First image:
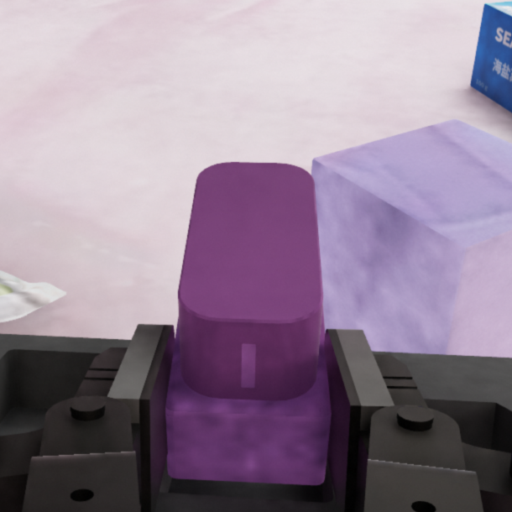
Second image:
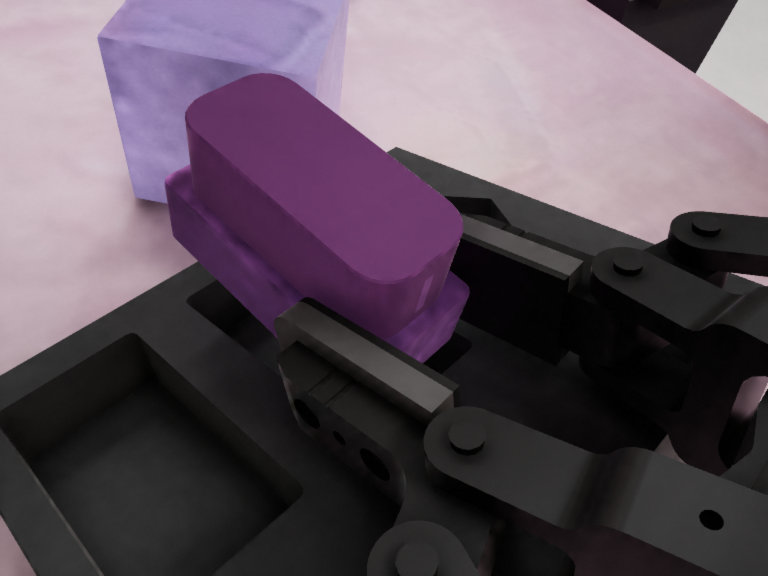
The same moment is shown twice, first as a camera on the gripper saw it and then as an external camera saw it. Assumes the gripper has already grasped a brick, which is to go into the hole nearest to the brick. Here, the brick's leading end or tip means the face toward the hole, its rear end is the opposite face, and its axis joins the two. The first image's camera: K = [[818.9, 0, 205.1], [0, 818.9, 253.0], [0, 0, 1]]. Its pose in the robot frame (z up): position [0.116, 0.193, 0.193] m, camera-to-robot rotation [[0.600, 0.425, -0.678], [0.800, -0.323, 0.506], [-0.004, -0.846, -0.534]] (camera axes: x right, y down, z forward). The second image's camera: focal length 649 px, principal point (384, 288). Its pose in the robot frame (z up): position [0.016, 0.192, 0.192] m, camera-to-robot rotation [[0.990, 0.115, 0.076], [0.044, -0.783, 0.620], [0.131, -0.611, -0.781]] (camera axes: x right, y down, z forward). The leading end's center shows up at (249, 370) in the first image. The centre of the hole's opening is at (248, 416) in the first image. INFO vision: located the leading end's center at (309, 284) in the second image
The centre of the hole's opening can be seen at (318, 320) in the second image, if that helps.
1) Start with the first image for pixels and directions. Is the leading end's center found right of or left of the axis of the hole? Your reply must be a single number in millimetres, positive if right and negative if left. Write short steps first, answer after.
Leading end at (249, 370), hole at (248, 416)
Gap along the axis ≈ 10.9 mm
Pushed straight in, it lands at (248, 415)
Its miss has a component of 0.4 px right
Scale that way ≈ 4.48 px/mm
Offset = 0.4 / 4.48 = 0.1 mm
Answer: +0.1
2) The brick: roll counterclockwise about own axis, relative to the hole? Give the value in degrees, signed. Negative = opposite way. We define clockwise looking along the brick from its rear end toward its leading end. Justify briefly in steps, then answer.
Across its leading end, its midline runs from (182, 367) to (318, 372)
Matched to the hole, that would run from (182, 366) to (318, 374)
So it's rolled about 1° counterclockwise
Answer: +1
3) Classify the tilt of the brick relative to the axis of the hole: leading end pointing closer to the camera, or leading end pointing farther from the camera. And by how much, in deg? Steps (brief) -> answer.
If it were straight, the brick would be seen about 68° from end-on
It's seen about 48° from end-on
Its rear end leans 68 - 48 = 20° closer to the camera, so its leading end points farther from the camera
Answer: farther, 20 deg
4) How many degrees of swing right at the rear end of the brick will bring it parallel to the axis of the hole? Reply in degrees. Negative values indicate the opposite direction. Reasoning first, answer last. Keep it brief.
Leading end at (249, 370)
30 mm back along its center line: (252, 257)
If it were straight, that would be at (253, 237)
The difference has a component of 0.6 px left
At about 4.87 px/mm, that's 0.6 / 4.87 = 0.1 mm
Its rear end leans asin(0.1 / 30) = 0° that way
Answer: 0
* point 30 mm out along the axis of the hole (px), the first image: (251, 288)
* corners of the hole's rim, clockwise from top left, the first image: (189, 357), (320, 364), (334, 503), (146, 491)
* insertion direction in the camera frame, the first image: [-0.01, 0.97, 0.25]
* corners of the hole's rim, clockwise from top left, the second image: (182, 300), (287, 236), (476, 344), (364, 441)
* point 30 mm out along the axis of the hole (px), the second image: (295, 215)
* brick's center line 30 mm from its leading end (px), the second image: (318, 191)
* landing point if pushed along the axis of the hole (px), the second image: (317, 319)
